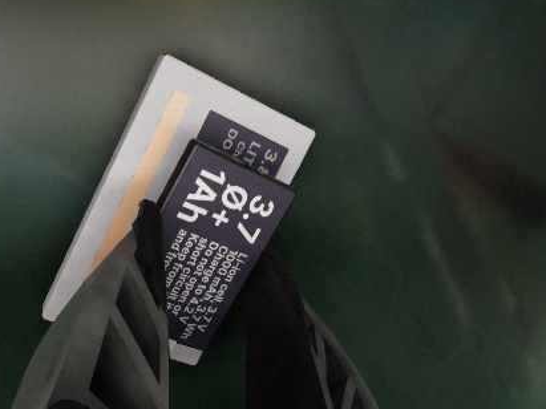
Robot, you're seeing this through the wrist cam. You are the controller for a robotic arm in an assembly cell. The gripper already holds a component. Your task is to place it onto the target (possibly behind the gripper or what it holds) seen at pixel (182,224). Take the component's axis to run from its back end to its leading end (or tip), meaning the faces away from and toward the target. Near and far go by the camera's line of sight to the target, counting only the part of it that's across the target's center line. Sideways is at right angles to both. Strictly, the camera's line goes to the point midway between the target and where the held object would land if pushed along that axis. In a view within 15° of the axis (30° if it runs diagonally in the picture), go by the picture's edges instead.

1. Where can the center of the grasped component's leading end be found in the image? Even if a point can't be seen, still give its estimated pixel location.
(195, 247)

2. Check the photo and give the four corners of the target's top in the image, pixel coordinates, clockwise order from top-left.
(165, 51), (319, 132), (196, 368), (39, 319)

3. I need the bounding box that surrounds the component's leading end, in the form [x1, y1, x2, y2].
[96, 135, 291, 342]

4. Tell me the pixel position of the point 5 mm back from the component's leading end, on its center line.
(201, 256)

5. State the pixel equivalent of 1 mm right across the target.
3.4

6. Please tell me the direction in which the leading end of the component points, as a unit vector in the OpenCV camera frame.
[-0.33, -0.35, 0.88]

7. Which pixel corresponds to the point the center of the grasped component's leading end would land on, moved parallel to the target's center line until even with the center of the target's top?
(182, 224)

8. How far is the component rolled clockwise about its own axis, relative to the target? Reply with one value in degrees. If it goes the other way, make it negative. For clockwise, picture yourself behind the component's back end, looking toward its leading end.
1

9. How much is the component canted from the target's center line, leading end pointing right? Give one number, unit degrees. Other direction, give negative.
-1

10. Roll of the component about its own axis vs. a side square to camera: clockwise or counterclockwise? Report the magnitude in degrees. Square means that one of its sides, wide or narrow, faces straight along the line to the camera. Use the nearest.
Counterclockwise, 31 degrees

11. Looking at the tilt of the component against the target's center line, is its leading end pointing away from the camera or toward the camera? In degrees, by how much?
Toward, 7 degrees

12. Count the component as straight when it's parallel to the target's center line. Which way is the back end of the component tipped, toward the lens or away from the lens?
Away from the lens
